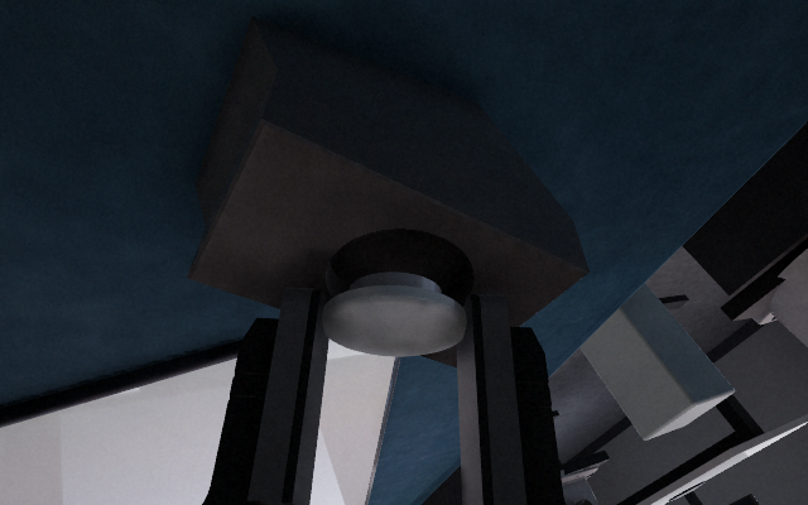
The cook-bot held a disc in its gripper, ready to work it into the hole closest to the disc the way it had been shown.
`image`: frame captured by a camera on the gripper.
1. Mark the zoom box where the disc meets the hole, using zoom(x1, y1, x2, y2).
zoom(240, 130, 500, 390)
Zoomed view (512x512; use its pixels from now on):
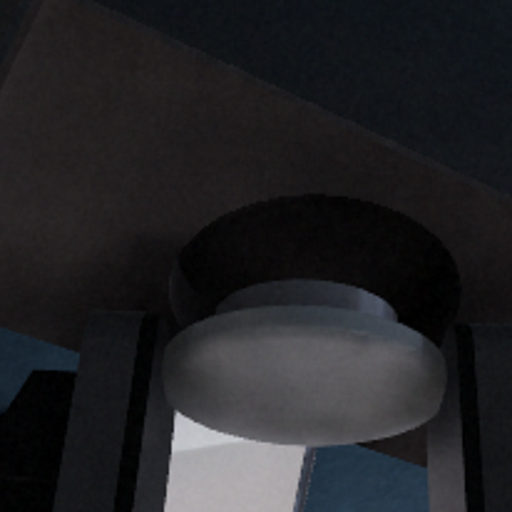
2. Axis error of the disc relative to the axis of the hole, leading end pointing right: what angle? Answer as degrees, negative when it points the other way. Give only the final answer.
1.4
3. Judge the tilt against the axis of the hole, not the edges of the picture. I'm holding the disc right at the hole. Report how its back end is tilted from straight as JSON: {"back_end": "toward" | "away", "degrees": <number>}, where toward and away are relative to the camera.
{"back_end": "away", "degrees": 13.2}
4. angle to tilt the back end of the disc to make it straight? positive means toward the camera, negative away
+13.2°
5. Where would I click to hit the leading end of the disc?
[306, 322]
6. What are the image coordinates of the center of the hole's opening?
[315, 299]
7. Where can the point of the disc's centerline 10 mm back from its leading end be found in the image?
[302, 413]
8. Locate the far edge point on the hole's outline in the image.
[313, 384]
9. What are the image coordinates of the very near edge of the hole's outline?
[316, 194]
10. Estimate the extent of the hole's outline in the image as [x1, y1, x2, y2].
[168, 194, 460, 384]
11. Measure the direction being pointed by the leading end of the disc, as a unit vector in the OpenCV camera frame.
[0.03, -0.86, 0.50]
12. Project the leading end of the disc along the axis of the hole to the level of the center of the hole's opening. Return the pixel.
[306, 301]
